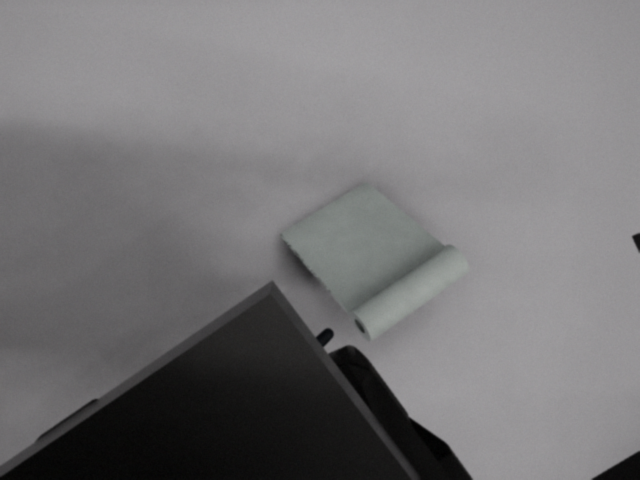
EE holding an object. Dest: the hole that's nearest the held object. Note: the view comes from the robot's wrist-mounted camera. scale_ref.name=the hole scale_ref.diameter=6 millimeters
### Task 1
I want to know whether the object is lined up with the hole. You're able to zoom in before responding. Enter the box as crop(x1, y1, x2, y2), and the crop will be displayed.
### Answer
crop(310, 260, 410, 360)
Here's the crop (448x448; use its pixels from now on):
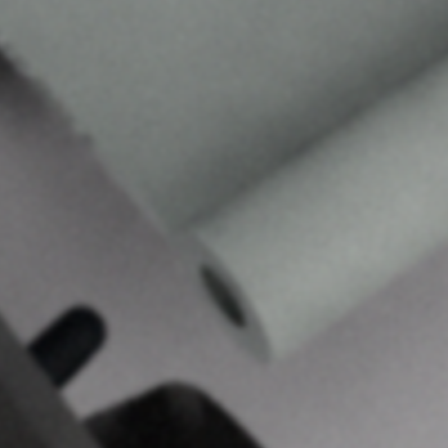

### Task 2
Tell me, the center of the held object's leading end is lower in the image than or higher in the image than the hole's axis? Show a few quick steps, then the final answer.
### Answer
Leading end at (98, 314), hole at (222, 296)
Gap along the axis ≈ 10.3 mm
Pushed straight in, it lands at (203, 243)
Its miss has a component of 54.3 px up in the image
Scale that way ≈ 12.59 px/mm
Offset = 54.3 / 12.59 = 4.3 mm
Answer: Higher

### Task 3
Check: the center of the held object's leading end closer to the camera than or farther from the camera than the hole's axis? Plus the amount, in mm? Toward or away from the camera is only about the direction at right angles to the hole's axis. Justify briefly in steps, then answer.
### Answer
Leading end at (98, 314), hole at (222, 296)
Gap along the axis ≈ 10.3 mm
Pushed straight in, it lands at (203, 243)
Its miss has a component of 14.1 px closer to the camera
Scale that way ≈ 3.04 px/mm
Offset = 14.1 / 3.04 = 4.6 mm
Answer: Closer, 4.6 mm

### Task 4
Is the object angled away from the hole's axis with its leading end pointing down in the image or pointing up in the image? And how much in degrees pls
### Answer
Up, 9 deg
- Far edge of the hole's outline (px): (214, 301)
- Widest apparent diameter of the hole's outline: 75 px
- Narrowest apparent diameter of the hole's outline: 18 px
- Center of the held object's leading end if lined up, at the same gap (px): (119, 367)
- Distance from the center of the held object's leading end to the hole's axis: 6.3 mm
